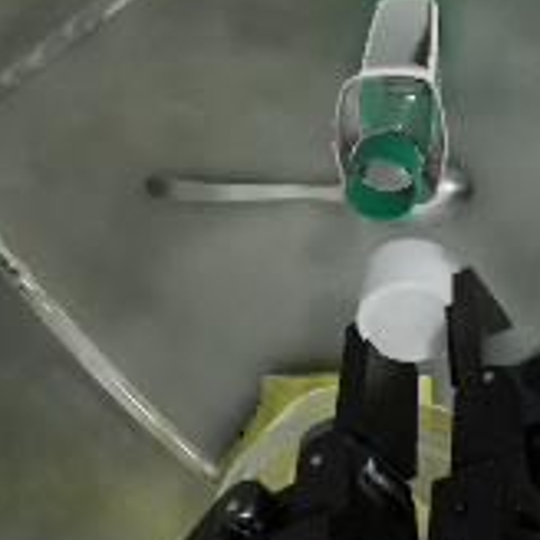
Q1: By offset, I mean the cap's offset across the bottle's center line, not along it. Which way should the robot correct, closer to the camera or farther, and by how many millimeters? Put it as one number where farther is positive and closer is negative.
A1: -6.8 mm
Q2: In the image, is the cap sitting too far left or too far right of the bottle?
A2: Right
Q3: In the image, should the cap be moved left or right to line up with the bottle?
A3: Left
